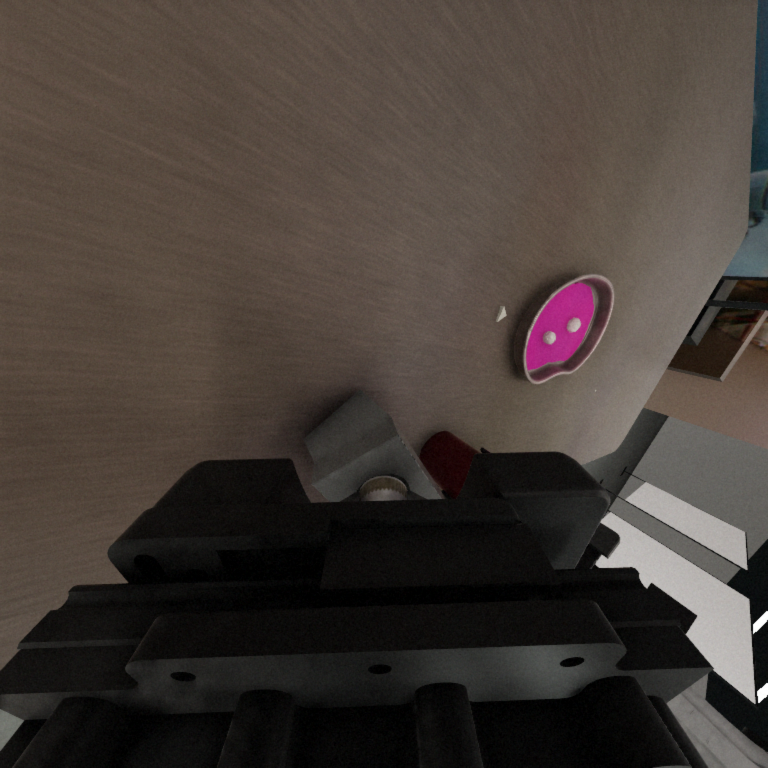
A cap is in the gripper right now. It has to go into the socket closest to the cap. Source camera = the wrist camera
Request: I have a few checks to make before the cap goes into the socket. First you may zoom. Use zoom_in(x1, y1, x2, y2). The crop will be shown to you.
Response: zoom_in(310, 440, 410, 540)
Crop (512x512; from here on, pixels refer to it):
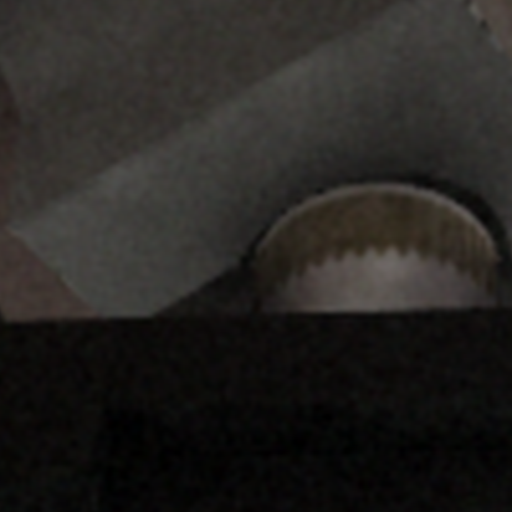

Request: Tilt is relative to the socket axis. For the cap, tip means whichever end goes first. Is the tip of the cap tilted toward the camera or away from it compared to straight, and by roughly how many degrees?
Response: Away from the camera, 2°

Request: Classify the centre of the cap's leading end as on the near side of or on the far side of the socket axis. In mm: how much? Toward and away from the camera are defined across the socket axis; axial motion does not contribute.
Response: 6 mm to the near side

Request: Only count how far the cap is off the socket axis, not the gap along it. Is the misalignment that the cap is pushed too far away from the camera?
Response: No

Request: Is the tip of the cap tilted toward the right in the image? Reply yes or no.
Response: yes

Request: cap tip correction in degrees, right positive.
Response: -8

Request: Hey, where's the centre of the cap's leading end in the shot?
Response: [375, 277]

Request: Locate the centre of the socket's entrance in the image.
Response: [374, 284]

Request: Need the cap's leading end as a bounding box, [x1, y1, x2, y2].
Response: [251, 181, 498, 367]

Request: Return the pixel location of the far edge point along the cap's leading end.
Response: [393, 366]

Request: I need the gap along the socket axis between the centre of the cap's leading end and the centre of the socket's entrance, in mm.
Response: 4

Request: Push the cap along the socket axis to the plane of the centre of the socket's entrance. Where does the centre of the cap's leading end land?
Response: [370, 251]

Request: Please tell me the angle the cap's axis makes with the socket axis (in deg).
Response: 8
